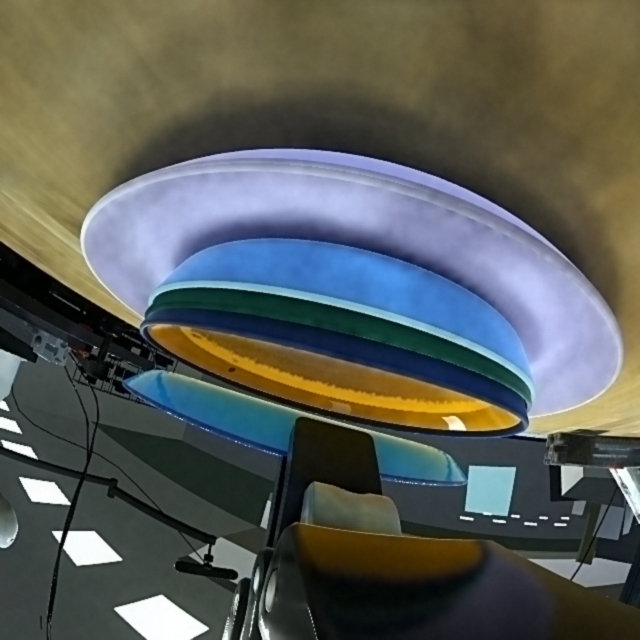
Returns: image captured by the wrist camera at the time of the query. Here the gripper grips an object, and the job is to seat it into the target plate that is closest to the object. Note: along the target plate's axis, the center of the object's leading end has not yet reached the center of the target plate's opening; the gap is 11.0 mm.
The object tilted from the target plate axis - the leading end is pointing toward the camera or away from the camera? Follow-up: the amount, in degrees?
Away, 1°
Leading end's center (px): [300, 417]
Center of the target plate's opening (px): [328, 400]
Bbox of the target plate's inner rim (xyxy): [146, 324, 523, 435]
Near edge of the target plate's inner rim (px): [354, 363]
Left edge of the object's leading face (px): [175, 375]
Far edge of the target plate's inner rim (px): [321, 410]
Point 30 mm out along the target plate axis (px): [311, 459]
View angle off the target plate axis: 84°
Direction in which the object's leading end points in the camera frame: [0.27, -0.90, 0.34]
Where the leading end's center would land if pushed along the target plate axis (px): [306, 397]
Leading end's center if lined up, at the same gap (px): [322, 422]
